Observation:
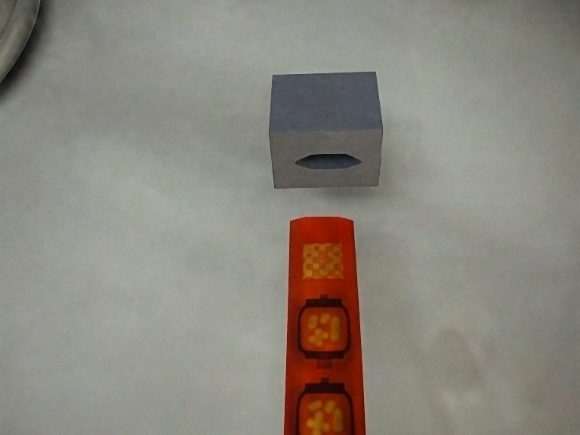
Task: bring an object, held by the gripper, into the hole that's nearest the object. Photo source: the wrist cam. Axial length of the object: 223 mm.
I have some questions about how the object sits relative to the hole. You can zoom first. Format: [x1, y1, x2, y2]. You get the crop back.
[130, 80, 460, 410]
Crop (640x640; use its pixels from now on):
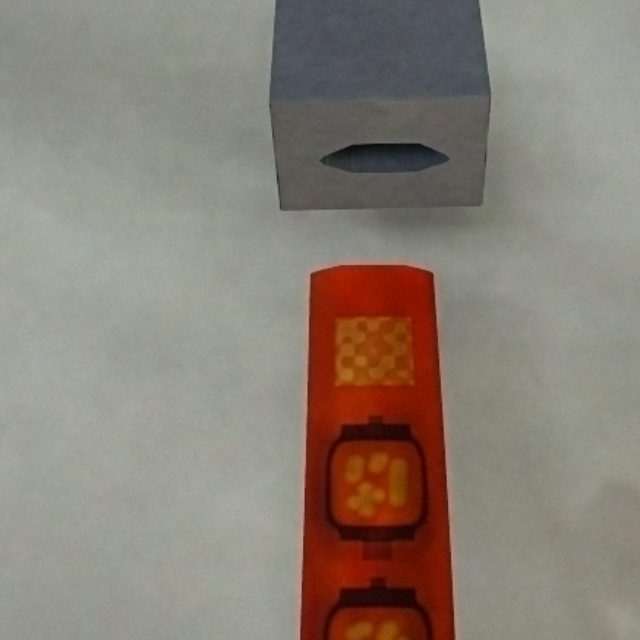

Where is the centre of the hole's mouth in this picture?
[384, 158]

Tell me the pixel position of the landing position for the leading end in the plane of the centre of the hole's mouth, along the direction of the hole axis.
[370, 189]

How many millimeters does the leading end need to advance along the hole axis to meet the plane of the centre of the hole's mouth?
21 mm

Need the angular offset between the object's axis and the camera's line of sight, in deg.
52

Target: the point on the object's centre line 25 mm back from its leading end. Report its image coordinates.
[373, 389]

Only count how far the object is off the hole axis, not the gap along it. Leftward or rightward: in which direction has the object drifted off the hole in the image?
Leftward

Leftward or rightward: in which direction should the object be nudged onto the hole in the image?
Rightward

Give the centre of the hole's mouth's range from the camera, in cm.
22.1 cm

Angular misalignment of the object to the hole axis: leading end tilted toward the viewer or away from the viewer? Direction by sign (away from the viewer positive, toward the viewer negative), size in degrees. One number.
-4

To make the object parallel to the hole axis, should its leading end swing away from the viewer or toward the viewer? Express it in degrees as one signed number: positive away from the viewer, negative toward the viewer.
+4

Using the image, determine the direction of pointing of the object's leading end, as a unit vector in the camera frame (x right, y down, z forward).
[0.02, -0.79, 0.61]

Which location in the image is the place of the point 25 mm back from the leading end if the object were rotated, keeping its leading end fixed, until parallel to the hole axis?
[373, 383]

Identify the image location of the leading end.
[371, 271]

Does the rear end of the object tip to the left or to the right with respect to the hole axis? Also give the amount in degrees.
0 deg

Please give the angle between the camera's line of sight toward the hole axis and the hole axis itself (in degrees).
43

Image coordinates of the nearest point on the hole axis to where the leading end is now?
[387, 240]

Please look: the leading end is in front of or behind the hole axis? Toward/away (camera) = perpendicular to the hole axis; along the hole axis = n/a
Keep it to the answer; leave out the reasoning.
Behind

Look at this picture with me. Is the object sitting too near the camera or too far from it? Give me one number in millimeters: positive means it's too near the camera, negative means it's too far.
-8 mm
